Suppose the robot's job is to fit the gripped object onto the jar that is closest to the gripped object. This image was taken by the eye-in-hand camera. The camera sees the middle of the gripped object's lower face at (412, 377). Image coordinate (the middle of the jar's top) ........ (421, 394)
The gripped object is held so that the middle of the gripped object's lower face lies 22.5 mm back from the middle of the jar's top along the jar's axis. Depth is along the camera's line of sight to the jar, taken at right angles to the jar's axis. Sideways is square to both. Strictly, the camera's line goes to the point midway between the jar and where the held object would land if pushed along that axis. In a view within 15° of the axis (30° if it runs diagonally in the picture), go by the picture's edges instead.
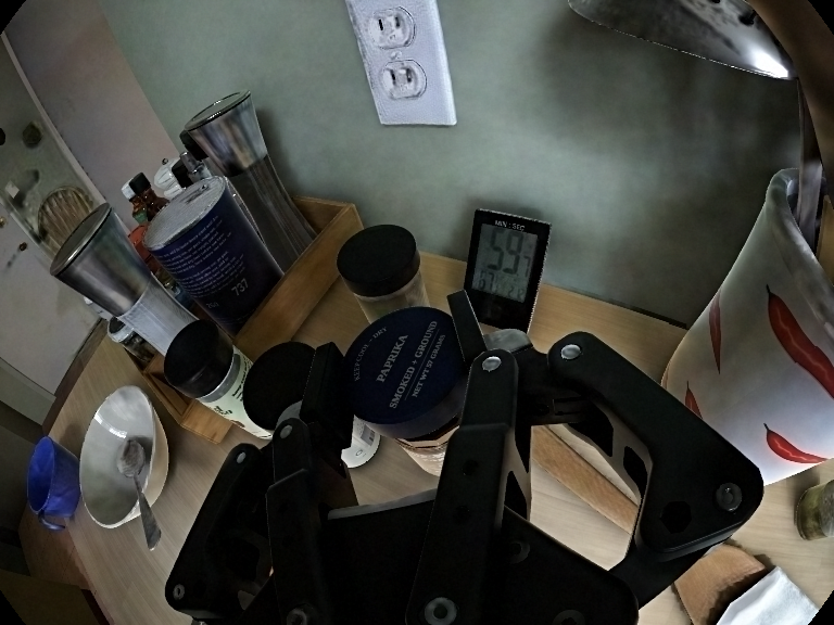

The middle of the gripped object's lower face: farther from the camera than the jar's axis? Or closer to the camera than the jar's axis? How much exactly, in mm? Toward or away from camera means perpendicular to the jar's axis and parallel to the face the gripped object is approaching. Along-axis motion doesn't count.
Closer, 2 mm

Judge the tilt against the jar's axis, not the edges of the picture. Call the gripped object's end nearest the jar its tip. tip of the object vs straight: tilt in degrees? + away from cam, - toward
-11°

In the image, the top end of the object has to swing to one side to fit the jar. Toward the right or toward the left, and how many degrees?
Toward the right, 7°

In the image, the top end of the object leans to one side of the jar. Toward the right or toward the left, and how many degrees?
Toward the left, 7°

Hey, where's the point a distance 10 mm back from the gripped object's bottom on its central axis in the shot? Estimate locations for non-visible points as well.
(401, 363)

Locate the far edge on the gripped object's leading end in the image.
(393, 335)

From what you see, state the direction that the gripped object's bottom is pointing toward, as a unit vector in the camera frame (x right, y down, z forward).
[0.37, 0.64, 0.68]

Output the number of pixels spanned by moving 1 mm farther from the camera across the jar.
2.1

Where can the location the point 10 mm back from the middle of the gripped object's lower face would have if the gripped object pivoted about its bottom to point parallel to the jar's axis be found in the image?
(406, 366)

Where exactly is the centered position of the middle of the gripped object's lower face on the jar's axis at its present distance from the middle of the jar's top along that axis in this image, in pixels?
(411, 372)

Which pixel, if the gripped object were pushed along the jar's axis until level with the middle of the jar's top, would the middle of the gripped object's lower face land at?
(422, 398)
